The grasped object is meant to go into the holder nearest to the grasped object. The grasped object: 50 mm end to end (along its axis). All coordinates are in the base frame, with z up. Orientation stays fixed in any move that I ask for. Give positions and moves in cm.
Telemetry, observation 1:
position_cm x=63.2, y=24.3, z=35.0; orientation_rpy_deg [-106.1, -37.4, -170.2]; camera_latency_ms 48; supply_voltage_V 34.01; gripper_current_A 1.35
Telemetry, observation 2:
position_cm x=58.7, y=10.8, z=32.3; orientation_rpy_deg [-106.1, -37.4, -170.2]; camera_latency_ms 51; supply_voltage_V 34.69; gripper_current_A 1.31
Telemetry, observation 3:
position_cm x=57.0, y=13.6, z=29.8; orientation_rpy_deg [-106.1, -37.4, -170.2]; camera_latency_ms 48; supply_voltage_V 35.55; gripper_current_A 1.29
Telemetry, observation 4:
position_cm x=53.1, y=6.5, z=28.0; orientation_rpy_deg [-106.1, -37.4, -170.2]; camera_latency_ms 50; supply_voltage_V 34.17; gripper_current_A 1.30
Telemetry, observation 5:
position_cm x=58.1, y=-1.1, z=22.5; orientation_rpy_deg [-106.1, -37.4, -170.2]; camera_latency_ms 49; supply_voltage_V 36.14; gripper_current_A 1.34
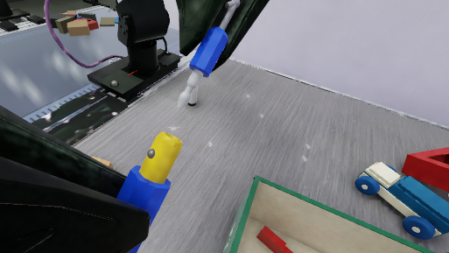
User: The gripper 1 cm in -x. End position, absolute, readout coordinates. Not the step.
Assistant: x=57.1, y=-1.1, z=22.5
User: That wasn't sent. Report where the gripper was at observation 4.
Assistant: x=53.1, y=6.5, z=28.0
